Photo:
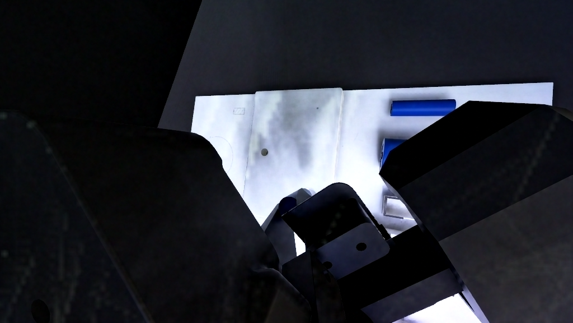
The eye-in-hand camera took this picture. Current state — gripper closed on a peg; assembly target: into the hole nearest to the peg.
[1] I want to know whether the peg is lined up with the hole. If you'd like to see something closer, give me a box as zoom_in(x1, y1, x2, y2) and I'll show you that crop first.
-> zoom_in(270, 150, 370, 250)
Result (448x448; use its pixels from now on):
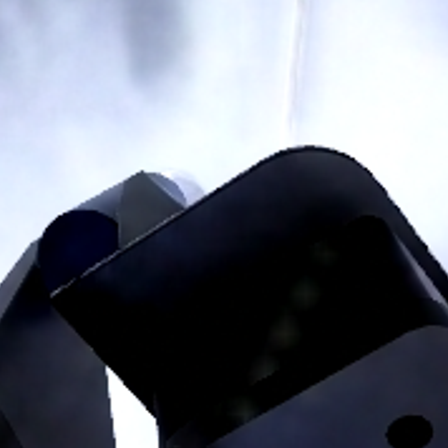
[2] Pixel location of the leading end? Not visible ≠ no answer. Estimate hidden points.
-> (150, 210)
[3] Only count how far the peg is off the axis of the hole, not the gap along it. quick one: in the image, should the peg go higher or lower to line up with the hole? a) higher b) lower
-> b
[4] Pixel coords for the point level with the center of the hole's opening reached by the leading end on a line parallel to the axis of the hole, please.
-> (185, 199)
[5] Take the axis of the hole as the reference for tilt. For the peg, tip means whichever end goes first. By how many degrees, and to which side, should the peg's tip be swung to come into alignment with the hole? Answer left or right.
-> 3.6 degrees, right
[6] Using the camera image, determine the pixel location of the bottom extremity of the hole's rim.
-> (173, 243)
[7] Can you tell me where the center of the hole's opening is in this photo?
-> (173, 207)
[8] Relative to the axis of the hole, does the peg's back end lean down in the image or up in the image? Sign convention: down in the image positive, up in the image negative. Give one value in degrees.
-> +4.2
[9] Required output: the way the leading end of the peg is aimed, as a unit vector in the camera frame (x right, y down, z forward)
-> [0.29, 0.01, 0.96]
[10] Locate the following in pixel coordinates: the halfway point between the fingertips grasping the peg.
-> (101, 233)
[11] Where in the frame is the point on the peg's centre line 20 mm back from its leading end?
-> (127, 227)
